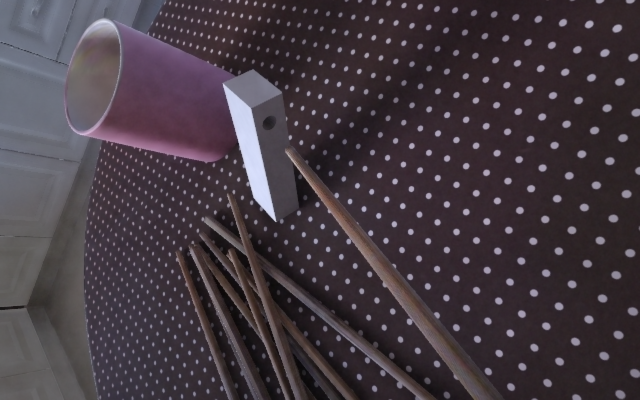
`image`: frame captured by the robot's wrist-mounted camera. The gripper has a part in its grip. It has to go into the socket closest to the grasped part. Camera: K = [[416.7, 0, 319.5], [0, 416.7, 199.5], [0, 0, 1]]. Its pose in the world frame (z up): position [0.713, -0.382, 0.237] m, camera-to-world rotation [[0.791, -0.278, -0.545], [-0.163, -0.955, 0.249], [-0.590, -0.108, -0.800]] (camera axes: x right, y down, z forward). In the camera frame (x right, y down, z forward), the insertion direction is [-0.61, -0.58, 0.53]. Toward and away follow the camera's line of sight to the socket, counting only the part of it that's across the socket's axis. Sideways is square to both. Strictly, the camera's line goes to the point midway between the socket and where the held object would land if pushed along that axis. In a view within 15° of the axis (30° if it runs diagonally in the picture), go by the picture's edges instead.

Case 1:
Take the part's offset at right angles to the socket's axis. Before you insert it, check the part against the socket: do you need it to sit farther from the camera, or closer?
Farther

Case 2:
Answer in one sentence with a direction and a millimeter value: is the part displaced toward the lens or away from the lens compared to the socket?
It is displaced 2.0 mm toward the lens.

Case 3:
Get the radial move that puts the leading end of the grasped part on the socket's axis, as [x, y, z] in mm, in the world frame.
[2.3, 1.8, -2.9]

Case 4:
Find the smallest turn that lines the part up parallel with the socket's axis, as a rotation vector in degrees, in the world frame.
[6, 4, 5]

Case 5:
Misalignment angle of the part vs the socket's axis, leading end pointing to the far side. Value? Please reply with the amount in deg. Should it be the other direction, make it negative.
6

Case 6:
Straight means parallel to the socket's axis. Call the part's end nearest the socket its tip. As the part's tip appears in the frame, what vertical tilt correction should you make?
Tip tilted down

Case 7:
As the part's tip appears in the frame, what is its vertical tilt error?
Tip tilted up

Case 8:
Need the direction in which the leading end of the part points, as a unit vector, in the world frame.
[-0.54, 0.83, -0.12]

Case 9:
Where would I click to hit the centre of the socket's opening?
(269, 122)

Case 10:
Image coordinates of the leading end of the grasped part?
(288, 149)

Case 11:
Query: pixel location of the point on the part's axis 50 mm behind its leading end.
(337, 209)

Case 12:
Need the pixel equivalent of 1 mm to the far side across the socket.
1.3

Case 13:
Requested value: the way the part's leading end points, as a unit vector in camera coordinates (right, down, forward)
[-0.49, -0.63, 0.60]

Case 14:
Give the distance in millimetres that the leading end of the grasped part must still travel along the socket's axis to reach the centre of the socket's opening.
25.0 mm

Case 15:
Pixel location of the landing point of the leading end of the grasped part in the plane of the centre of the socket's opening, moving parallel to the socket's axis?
(263, 126)
